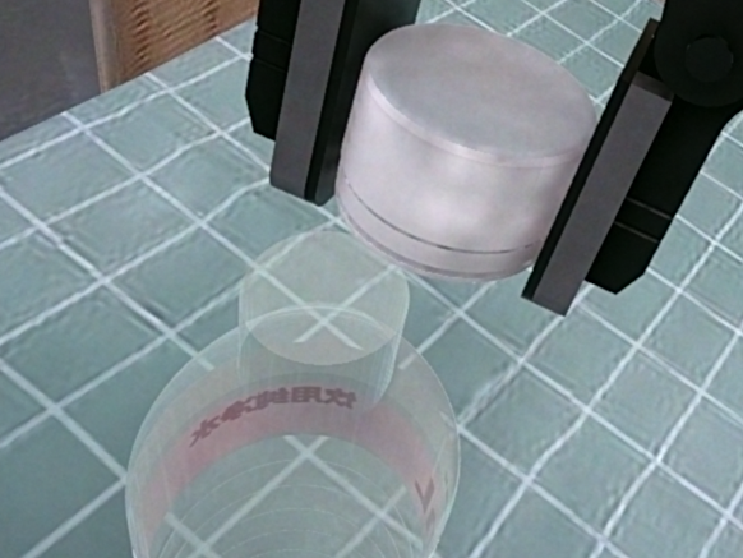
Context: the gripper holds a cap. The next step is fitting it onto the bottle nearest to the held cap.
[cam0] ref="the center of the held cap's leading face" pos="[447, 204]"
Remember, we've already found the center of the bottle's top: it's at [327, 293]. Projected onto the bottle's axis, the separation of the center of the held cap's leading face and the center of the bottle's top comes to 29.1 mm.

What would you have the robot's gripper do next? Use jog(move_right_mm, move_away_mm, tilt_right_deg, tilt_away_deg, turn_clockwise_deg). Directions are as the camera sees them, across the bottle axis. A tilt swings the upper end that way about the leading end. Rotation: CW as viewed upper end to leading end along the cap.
jog(-14.7, 2.4, -4, -9, 0)
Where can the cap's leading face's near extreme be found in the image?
[439, 280]
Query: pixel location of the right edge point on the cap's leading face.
[550, 227]
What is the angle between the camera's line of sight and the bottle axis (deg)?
35 deg
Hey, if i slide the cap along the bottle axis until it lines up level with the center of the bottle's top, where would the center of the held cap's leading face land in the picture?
[416, 319]
